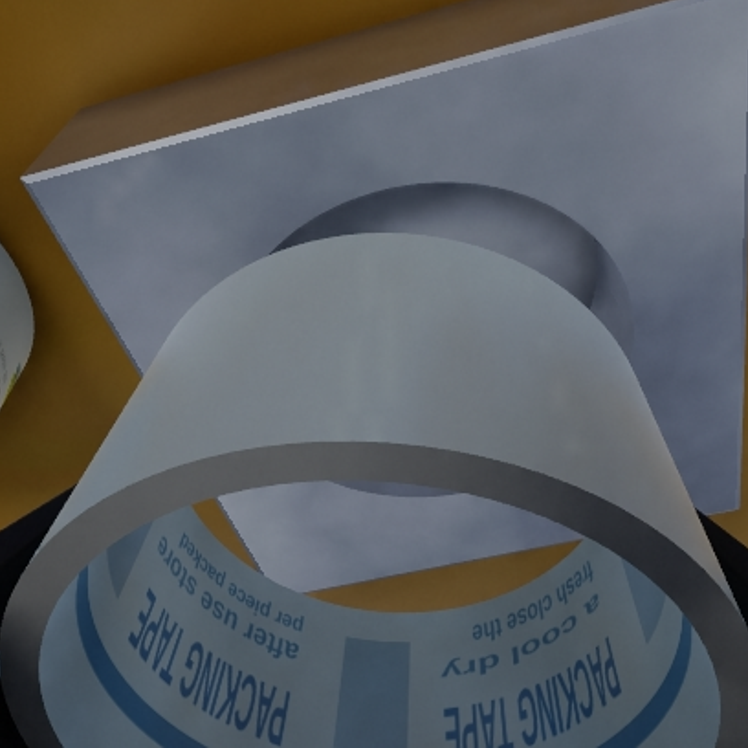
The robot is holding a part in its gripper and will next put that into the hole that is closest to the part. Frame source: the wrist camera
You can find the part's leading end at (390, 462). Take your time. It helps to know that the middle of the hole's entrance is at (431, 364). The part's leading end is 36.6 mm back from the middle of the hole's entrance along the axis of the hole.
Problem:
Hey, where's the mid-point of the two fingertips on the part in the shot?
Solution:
(386, 518)
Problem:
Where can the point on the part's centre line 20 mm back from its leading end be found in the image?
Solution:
(384, 556)
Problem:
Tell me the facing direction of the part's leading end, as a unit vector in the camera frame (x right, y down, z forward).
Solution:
[0.06, -0.46, 0.89]
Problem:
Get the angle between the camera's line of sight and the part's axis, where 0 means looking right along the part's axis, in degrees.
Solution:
42
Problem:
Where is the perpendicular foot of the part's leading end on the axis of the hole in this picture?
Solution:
(452, 498)
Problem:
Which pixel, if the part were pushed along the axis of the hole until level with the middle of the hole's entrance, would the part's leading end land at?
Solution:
(382, 329)
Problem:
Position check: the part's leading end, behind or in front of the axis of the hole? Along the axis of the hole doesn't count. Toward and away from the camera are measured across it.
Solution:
In front
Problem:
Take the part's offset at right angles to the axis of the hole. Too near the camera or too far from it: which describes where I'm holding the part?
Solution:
Too near the camera.
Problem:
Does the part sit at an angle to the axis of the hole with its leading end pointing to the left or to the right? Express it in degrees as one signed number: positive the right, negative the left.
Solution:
5
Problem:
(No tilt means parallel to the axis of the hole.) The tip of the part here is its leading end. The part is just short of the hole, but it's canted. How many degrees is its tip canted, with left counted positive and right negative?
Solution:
-5°
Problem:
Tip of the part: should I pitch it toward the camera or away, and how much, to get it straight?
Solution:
Toward, 7°
